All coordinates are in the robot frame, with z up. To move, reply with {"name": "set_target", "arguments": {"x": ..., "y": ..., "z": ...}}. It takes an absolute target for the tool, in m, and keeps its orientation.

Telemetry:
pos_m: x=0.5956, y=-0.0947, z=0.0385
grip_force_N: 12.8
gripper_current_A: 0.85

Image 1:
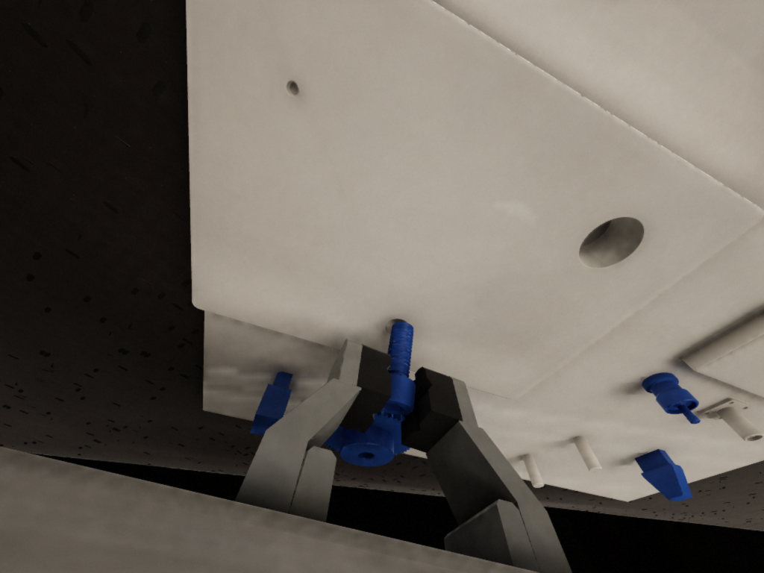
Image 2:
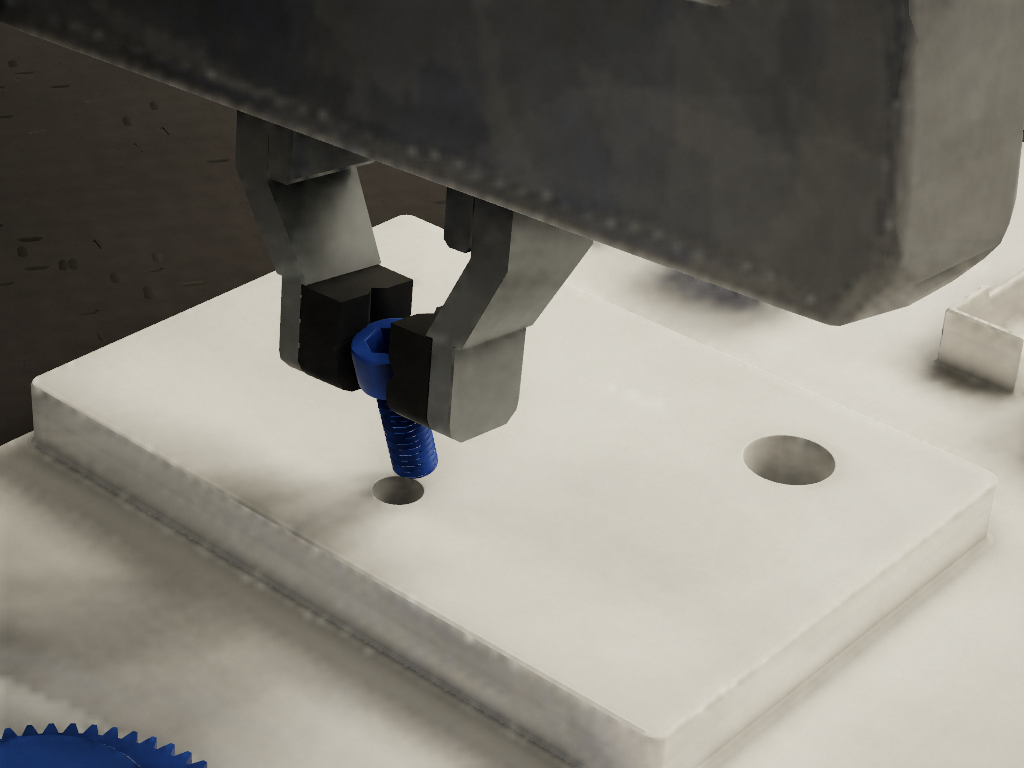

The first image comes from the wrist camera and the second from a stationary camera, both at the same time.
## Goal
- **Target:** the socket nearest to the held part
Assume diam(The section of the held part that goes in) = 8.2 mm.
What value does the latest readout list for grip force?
12.8 N
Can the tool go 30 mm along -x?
{"name": "set_target", "arguments": {"x": 0.5656, "y": -0.0947, "z": 0.0385}}
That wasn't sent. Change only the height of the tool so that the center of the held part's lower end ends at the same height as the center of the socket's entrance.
{"name": "set_target", "arguments": {"x": 0.5956, "y": -0.0947, "z": 0.0348}}
